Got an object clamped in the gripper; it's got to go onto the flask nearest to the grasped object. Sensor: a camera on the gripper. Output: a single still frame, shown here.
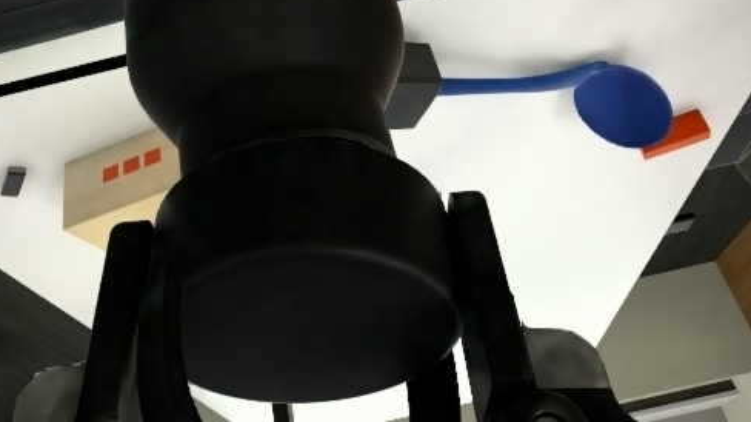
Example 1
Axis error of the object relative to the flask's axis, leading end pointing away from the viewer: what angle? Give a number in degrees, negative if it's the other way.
10.4
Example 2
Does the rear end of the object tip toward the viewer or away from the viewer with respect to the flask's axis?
Toward
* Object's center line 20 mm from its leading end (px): (304, 322)
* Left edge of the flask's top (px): (184, 209)
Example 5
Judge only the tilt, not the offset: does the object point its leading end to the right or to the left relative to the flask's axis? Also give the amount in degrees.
6.7 degrees right
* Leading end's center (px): (301, 232)
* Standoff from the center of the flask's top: 18.0 mm
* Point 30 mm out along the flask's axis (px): (314, 312)
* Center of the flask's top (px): (292, 189)
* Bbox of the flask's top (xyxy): [182, 129, 398, 237]
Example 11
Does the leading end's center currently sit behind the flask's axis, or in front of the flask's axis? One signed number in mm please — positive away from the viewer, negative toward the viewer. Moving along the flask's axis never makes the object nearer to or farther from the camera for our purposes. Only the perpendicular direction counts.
-15.1
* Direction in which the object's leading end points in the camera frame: [-0.04, -0.70, 0.71]
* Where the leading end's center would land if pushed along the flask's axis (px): (288, 158)
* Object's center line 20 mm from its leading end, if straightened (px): (318, 328)
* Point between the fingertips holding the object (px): (299, 211)
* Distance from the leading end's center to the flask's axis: 15.1 mm
